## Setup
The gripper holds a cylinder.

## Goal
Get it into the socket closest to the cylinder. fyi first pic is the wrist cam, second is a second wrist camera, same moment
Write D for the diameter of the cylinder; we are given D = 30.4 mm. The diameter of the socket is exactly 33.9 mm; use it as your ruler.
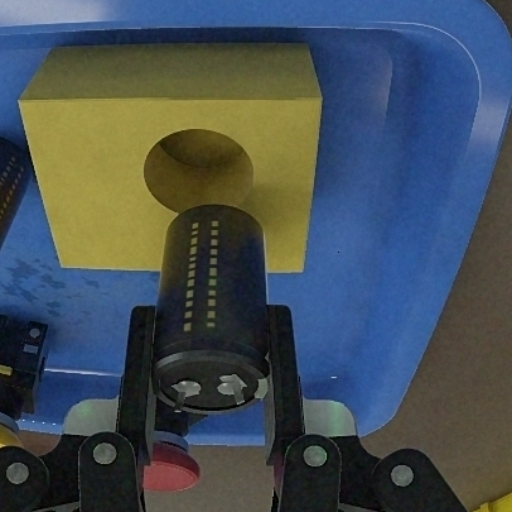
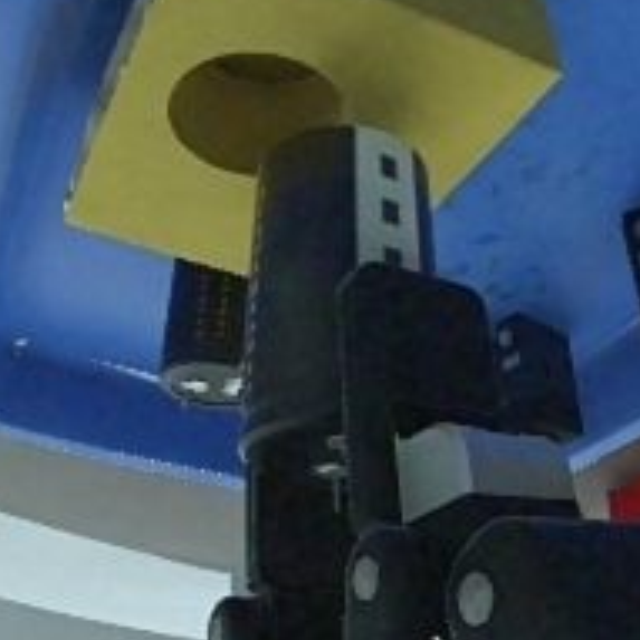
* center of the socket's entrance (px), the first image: (198,175)
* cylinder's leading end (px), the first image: (215,239)
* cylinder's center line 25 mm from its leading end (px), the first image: (212,303)
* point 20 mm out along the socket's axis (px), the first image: (194,219)
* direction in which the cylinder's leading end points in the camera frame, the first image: [0.05, -0.59, 0.81]
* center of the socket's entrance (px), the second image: (257,119)
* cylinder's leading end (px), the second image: (342,179)
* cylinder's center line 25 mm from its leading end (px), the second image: (343,300)
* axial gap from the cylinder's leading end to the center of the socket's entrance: 12 mm
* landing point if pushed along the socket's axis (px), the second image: (343,128)
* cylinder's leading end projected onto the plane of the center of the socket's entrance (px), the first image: (216,213)
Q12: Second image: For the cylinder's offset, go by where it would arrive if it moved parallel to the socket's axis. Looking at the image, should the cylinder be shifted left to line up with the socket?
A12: Yes
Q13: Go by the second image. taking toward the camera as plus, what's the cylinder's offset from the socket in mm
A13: -1 mm
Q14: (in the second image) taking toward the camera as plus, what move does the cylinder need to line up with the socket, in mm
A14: +1 mm
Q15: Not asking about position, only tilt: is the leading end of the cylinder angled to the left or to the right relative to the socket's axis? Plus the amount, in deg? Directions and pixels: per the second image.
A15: 0°
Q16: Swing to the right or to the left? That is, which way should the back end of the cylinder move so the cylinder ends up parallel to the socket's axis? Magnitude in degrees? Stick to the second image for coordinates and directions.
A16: 0°
